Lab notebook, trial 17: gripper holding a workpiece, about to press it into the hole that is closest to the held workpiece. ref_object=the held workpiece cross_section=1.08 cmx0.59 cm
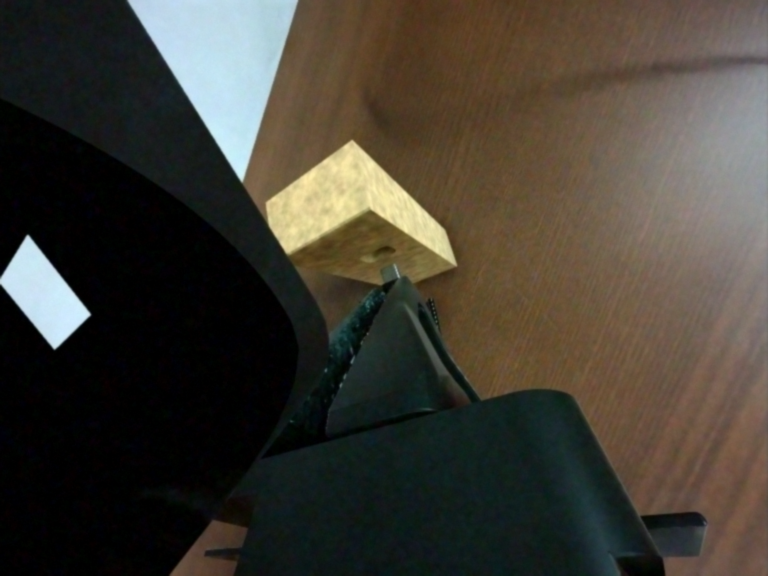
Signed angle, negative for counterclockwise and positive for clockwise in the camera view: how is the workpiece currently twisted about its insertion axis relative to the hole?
16°

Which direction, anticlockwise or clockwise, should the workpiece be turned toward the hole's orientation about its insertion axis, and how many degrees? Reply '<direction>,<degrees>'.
anticlockwise,16

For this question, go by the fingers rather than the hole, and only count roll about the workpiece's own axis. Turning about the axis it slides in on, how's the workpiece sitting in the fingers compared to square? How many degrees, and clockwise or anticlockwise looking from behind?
15 degrees clockwise

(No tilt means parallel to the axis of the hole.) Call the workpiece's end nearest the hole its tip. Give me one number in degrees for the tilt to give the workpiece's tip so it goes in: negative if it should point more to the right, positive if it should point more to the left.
-5°

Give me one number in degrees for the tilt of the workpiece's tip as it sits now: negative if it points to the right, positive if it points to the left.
+5°

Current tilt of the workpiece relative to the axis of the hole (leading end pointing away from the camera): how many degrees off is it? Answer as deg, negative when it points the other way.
3

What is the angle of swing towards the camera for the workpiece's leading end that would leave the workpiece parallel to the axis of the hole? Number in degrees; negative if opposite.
3
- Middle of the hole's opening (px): [378, 254]
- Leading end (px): [387, 267]
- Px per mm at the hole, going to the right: 2.2
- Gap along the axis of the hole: 7 mm
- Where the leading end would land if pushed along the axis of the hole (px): [384, 252]
